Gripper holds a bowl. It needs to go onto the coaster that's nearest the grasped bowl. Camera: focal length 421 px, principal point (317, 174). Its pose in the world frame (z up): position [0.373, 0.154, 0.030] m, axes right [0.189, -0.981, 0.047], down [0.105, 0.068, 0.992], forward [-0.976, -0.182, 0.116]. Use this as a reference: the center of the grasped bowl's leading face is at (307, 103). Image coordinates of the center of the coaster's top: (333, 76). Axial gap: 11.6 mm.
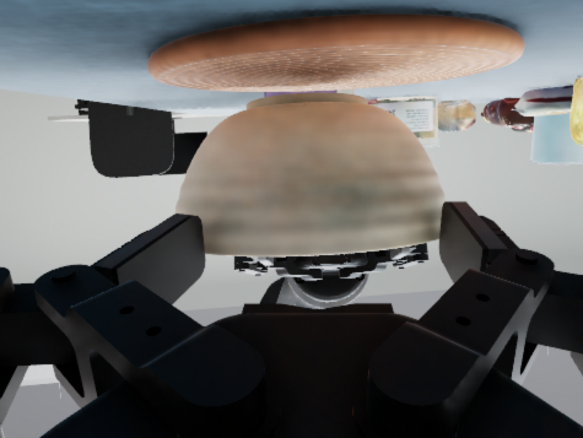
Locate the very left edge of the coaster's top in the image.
(164, 85)
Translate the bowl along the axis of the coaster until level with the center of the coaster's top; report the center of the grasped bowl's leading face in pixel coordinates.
(305, 77)
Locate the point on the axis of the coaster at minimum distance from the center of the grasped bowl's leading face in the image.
(334, 102)
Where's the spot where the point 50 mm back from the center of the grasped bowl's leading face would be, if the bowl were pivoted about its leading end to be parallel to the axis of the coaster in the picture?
(312, 213)
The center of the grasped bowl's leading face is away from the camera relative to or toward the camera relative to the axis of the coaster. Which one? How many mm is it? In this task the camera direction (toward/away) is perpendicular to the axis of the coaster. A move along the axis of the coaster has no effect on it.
Can't tell exactly from this view: somewhere between 15.0 mm toward and 6.0 mm away. I'd look again from closer, or from another side.
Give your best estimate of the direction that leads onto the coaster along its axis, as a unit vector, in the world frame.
[0.00, 0.00, -1.00]
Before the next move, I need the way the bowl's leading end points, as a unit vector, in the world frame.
[-0.11, -0.02, -0.99]
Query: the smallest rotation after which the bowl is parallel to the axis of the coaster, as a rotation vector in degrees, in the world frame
[1, -7, 0]
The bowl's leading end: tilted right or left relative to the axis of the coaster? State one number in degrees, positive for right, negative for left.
-0.3
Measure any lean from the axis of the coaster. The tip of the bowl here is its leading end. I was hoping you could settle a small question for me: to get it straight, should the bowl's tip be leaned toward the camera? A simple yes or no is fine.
Yes
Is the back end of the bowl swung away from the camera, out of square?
No
